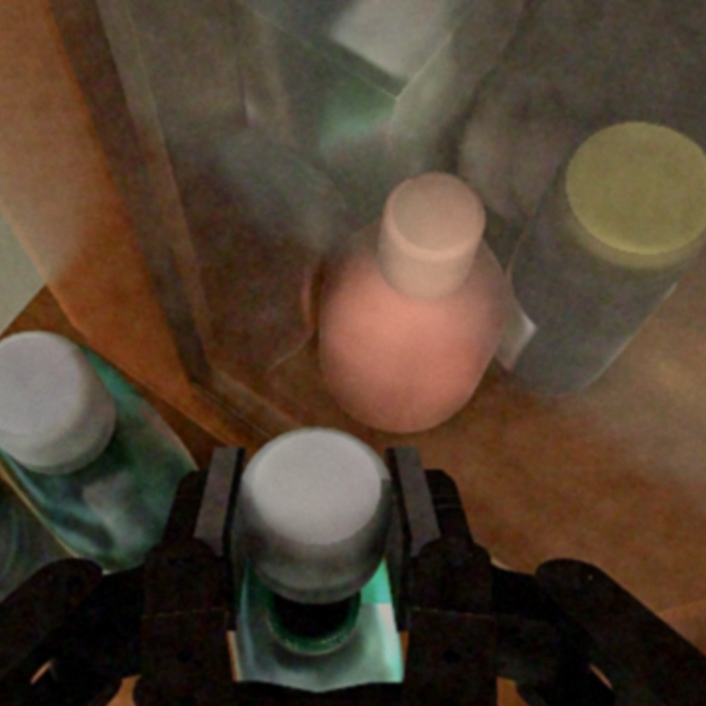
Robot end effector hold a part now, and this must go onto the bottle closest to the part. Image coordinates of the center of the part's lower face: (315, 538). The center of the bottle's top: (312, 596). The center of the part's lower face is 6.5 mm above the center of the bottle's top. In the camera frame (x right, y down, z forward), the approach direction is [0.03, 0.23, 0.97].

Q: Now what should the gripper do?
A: Tilt the part's top 13 degrees down in the image, pivoting on its bottom. Move the part 12 mm down in the image. Then push it straight on.
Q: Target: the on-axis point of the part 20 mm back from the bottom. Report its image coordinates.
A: (316, 496)
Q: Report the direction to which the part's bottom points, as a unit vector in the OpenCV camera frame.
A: [0.02, 0.45, 0.90]
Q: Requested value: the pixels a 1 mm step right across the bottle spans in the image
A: 4.4
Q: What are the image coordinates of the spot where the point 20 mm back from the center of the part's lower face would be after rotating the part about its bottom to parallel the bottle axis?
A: (315, 517)
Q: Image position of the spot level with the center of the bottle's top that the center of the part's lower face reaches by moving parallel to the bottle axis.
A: (315, 544)
